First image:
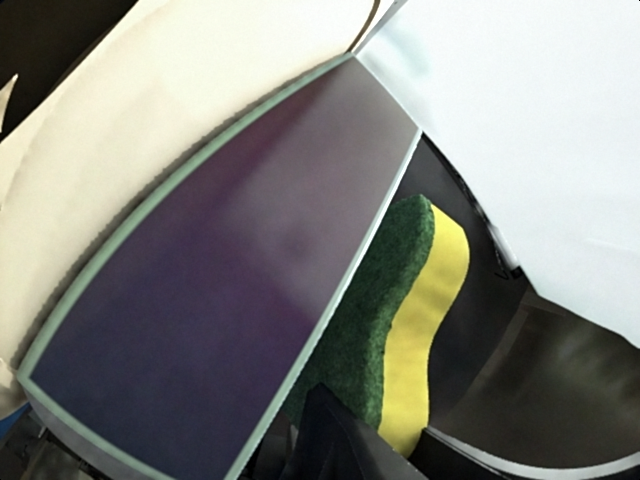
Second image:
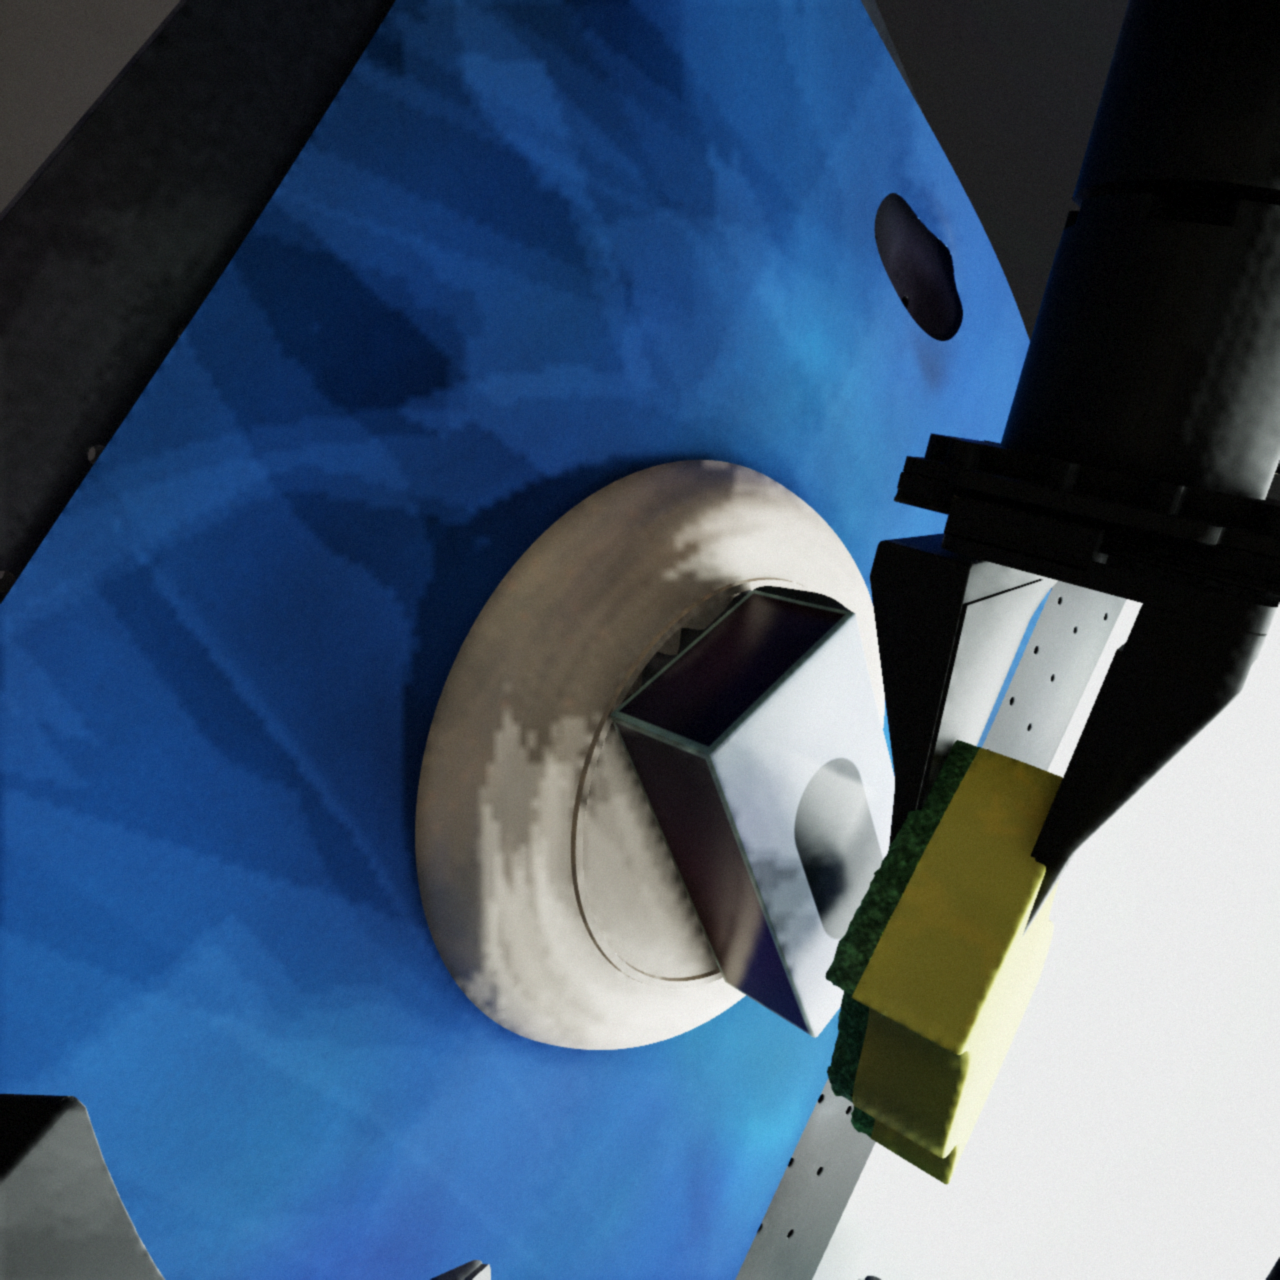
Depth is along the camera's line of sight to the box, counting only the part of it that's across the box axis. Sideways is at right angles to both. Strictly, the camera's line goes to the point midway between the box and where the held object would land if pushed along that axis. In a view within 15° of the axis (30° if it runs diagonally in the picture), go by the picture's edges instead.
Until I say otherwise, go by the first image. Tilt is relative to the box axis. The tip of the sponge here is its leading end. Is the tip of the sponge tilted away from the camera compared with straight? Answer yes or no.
yes
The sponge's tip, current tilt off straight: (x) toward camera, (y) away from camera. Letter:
y
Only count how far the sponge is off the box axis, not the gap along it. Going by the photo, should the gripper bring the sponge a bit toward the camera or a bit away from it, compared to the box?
A bit toward the camera, 18.8 mm.
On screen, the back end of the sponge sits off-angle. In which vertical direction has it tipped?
Up
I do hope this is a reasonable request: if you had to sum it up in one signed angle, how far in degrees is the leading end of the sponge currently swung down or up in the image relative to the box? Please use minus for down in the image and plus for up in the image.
-15°
